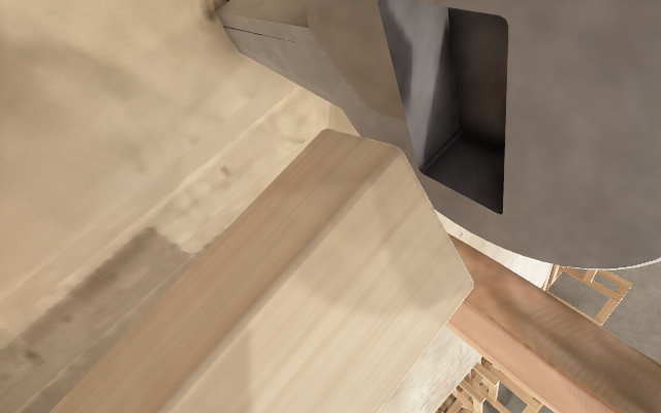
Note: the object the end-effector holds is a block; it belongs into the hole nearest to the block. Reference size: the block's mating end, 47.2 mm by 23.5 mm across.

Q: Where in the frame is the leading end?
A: (406,209)
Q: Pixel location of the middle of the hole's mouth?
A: (448,121)
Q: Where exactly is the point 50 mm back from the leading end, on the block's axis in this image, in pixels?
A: (250,391)
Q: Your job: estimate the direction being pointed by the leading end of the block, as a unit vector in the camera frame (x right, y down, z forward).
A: [0.66, -0.73, 0.19]
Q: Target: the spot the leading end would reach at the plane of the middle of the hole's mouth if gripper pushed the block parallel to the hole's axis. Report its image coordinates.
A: (450,163)
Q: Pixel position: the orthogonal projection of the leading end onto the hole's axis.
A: (396,172)
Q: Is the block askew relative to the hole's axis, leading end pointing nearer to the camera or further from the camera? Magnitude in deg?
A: 0 degrees
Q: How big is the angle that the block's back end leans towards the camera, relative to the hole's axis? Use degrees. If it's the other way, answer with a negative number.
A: 0
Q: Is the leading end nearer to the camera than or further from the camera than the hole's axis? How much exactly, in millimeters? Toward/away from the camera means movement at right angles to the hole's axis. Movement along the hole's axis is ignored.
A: further, 12.1 mm
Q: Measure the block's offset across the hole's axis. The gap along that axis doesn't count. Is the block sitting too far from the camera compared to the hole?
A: Yes
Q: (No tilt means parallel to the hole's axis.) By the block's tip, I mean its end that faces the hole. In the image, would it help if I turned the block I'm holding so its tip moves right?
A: Yes
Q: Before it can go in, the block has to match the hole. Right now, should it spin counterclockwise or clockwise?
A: clockwise
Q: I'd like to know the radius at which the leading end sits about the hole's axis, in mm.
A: 13.9 mm
